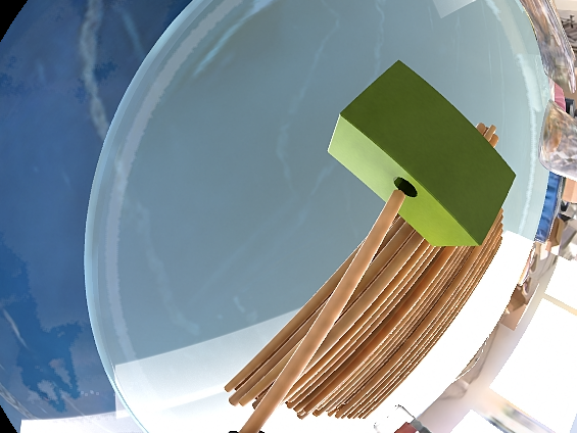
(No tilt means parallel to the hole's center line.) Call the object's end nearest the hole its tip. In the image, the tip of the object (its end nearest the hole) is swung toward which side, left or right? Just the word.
left
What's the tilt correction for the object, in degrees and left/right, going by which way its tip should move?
9° right
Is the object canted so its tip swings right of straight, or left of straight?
Left
